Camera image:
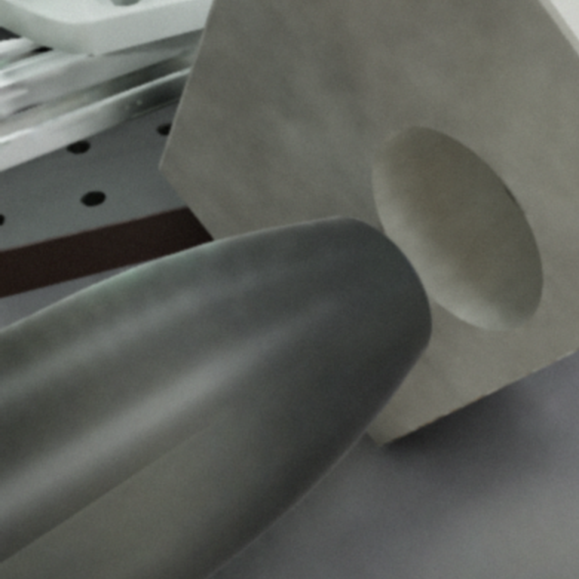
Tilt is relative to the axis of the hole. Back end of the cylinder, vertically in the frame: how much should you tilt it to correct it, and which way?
1.8°, down

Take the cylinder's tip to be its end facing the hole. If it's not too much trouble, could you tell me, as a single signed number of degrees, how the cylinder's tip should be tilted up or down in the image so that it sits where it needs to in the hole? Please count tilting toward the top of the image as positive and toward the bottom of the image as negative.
+1.8°

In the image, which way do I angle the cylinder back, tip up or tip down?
Tip up

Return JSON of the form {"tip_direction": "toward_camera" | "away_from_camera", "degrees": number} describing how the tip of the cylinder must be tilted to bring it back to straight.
{"tip_direction": "toward_camera", "degrees": 2.5}
